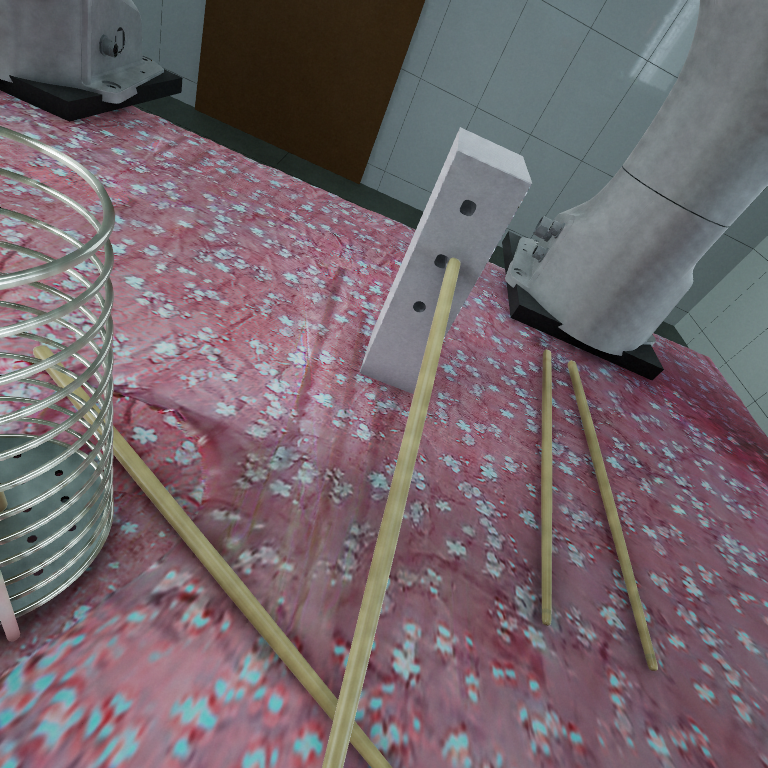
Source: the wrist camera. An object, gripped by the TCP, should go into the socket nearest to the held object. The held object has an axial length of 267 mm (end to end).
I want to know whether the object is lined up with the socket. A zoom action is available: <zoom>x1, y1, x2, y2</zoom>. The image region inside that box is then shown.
<zoom>410, 220, 510, 320</zoom>
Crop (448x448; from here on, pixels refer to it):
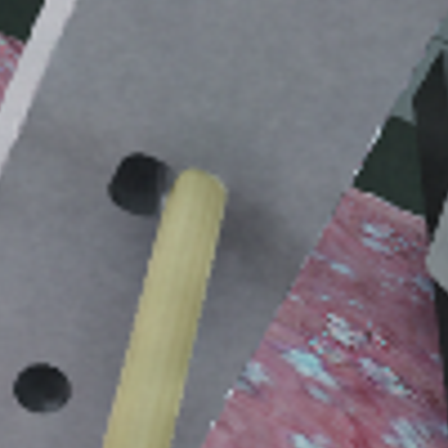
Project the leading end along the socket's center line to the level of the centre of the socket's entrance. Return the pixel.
(200, 173)
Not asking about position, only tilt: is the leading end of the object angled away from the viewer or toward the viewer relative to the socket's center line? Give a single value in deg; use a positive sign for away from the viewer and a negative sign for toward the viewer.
-15
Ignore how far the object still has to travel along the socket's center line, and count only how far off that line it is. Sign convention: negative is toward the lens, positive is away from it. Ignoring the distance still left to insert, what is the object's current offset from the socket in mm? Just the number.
-2.1
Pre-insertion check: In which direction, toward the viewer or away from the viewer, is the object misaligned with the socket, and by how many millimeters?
Toward the viewer, 2.1 mm
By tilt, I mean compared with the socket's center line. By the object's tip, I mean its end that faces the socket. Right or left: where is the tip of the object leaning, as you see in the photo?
right
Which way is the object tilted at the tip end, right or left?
Right
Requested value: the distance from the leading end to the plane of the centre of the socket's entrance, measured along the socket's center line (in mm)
3.2 mm
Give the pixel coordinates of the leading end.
(199, 184)
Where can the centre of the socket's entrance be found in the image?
(142, 185)
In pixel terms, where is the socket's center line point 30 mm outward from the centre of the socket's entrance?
(128, 294)
